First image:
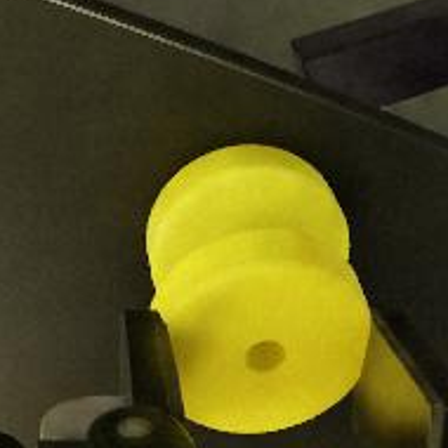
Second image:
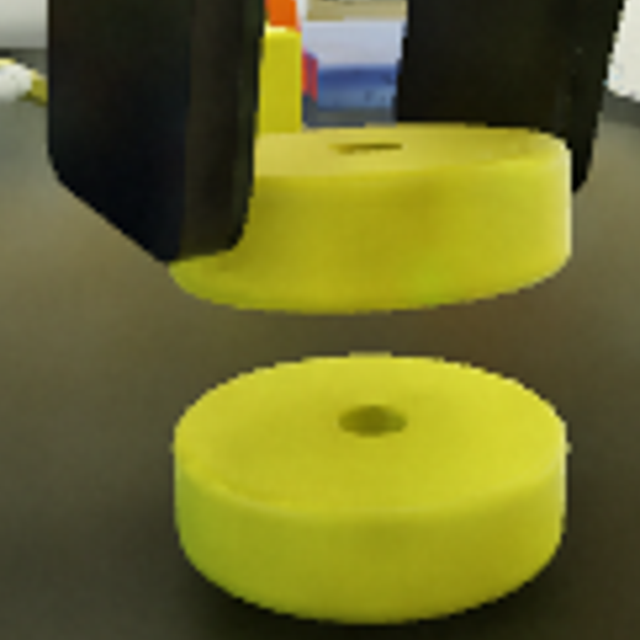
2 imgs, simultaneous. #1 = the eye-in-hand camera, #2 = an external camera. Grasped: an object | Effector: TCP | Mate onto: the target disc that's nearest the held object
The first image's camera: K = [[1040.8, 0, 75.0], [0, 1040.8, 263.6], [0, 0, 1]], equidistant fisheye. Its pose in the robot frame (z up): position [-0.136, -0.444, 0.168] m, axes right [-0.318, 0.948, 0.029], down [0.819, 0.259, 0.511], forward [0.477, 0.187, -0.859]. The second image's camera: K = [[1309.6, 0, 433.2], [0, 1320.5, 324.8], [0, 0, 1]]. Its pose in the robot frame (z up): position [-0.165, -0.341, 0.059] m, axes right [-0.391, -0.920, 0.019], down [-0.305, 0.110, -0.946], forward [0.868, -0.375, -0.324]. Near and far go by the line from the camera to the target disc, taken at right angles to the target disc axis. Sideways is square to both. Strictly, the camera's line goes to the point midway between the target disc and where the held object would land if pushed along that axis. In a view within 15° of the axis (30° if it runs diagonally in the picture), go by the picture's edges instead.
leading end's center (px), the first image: (255, 314)
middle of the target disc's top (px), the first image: (252, 260)
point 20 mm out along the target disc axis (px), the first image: (274, 323)
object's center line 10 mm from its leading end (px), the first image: (265, 353)
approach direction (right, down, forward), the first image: [-0.03, -0.51, 0.86]
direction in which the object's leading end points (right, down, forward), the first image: [-0.03, -0.59, 0.80]
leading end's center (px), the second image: (372, 267)
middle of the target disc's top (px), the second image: (371, 419)
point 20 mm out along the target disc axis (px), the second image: (372, 207)
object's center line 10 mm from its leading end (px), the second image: (366, 157)
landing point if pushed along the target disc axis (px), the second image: (371, 407)
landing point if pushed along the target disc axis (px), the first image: (241, 271)
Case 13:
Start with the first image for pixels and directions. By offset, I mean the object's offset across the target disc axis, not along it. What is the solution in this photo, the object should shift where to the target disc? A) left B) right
B
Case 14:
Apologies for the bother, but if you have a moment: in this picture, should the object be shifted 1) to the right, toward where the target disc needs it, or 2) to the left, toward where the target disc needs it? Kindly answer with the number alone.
1
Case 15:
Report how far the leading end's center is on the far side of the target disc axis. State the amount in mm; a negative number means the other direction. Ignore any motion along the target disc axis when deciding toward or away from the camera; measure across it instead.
1.5
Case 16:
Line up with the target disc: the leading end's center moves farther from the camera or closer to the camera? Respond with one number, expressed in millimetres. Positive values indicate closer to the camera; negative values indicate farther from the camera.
1.5
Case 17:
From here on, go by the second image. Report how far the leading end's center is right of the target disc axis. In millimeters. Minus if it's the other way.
0.0
